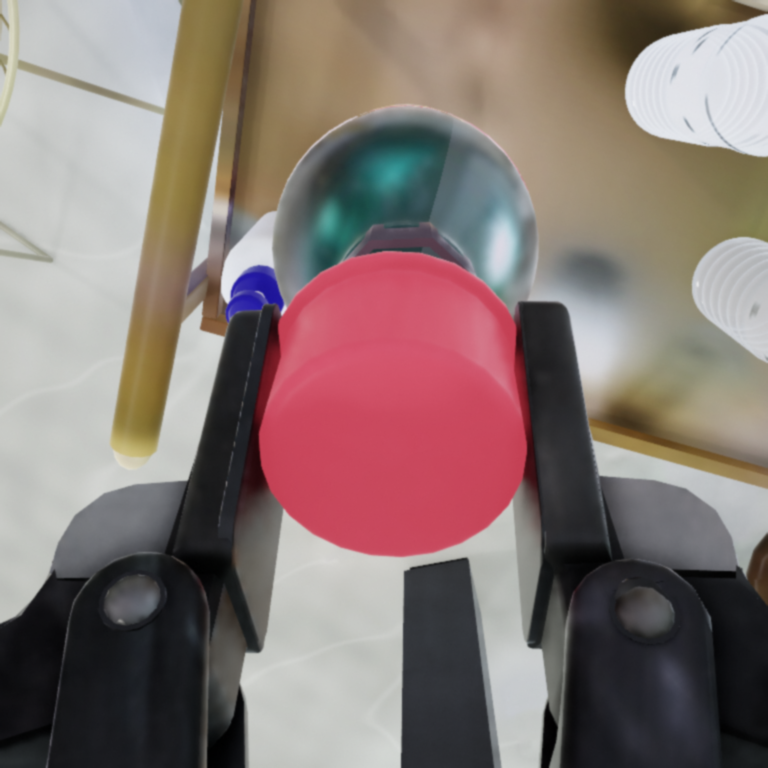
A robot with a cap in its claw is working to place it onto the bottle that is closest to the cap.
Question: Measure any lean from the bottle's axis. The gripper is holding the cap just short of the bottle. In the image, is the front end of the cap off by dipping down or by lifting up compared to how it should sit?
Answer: up
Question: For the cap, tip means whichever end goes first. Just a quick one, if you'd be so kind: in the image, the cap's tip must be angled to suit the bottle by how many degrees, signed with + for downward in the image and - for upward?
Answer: +12°
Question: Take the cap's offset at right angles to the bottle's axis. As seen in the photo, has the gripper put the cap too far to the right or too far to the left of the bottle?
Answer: It has put it too far to the left.
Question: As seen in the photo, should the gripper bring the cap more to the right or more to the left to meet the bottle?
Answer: It should bring it more to the right.
